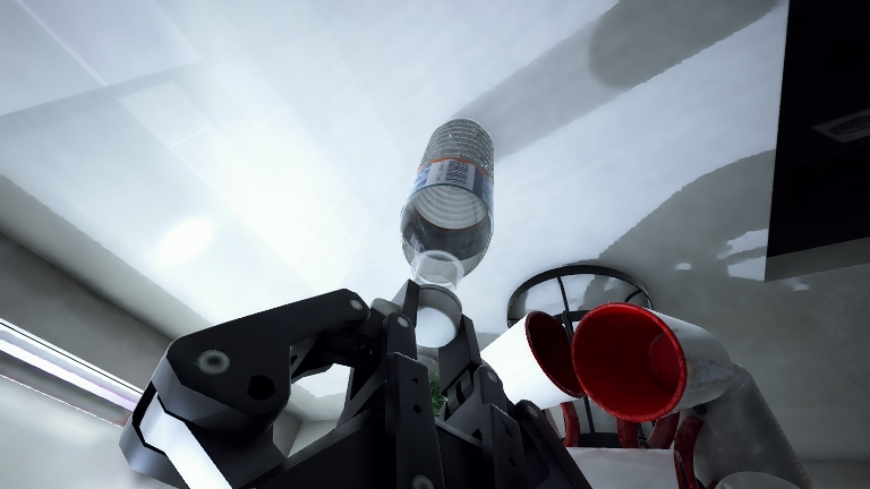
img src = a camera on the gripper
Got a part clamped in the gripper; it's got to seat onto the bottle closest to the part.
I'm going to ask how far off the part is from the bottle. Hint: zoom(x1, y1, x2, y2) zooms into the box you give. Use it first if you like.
zoom(380, 200, 540, 360)
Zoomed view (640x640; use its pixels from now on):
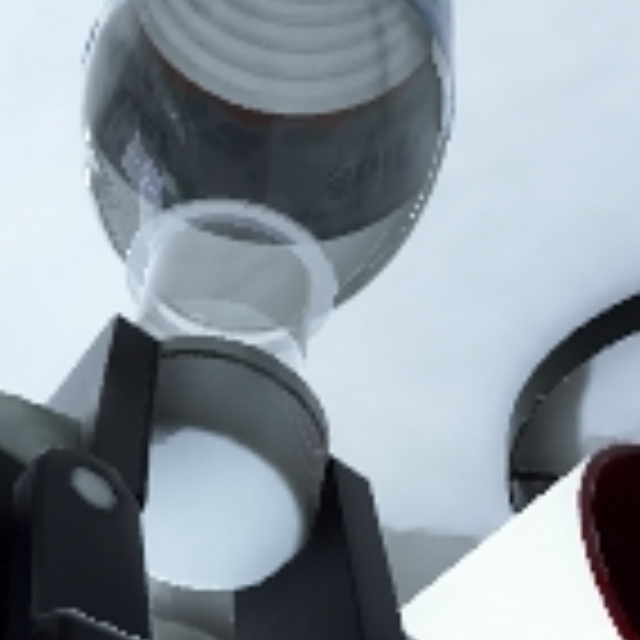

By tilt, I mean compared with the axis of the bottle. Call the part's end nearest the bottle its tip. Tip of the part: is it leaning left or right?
Right.

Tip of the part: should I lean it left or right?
Left.

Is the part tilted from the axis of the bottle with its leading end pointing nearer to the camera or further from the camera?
Further

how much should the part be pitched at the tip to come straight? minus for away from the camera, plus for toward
+7°

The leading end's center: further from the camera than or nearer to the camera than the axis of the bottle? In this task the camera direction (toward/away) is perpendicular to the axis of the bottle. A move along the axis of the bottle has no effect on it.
Nearer

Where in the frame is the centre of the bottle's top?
[229, 287]

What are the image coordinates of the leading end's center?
[214, 426]

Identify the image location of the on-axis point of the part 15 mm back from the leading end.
[189, 511]

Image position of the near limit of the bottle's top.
[244, 208]

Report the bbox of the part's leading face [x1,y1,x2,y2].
[102, 334, 329, 510]

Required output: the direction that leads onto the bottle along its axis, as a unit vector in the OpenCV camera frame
[0.15, -0.64, 0.76]

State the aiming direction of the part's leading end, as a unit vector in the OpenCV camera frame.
[0.19, -0.52, 0.83]

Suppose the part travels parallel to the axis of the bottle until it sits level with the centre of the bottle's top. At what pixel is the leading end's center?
[243, 270]

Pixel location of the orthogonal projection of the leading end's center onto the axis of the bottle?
[198, 442]
